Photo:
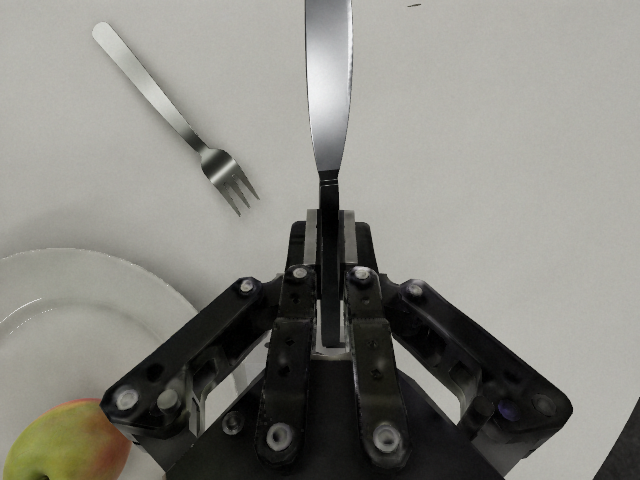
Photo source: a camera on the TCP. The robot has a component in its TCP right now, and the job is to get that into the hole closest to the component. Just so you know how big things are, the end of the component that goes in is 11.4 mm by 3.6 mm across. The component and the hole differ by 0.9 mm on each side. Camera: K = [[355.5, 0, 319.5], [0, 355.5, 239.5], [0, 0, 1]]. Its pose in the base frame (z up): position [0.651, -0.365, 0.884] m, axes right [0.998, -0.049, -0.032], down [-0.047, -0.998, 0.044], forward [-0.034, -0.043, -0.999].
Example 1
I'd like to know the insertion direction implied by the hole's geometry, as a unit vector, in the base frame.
[-0.04, -0.93, -0.37]
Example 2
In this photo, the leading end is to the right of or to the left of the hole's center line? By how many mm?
Left, 3.8 mm
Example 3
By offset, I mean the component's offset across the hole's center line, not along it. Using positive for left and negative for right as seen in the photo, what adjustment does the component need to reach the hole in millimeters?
-3.8 mm
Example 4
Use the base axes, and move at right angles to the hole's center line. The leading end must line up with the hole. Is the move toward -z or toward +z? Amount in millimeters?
+z, 0.5 mm
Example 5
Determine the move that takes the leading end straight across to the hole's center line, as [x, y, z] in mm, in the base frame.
[3.8, -0.4, 0.5]
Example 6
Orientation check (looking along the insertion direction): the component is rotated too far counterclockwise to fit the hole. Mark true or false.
True
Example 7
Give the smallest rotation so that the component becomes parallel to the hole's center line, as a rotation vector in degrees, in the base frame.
[-10, 0, 0]
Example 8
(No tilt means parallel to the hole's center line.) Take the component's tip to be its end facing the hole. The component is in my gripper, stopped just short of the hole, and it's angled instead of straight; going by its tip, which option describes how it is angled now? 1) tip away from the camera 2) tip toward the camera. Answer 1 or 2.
1
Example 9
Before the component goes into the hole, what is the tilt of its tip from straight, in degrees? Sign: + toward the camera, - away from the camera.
-10°
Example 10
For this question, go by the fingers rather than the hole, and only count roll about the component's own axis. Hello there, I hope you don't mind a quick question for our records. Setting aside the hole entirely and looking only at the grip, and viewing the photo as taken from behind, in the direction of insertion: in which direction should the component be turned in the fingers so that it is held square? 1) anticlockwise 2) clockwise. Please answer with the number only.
2
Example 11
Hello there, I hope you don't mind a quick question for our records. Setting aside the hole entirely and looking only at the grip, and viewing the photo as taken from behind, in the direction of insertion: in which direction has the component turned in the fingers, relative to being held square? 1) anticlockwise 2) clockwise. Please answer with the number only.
1
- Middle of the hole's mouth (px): (336, 345)
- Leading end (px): (330, 344)
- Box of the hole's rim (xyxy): [326, 342, 347, 348]
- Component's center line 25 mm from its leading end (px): (330, 315)
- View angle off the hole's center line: 49°
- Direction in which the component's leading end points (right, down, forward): [0.03, 0.82, 0.57]
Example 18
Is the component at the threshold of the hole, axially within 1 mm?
Yes
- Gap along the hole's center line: 0.5 mm
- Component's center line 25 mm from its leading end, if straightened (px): (330, 310)
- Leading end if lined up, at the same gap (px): (336, 344)
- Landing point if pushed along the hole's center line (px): (330, 344)
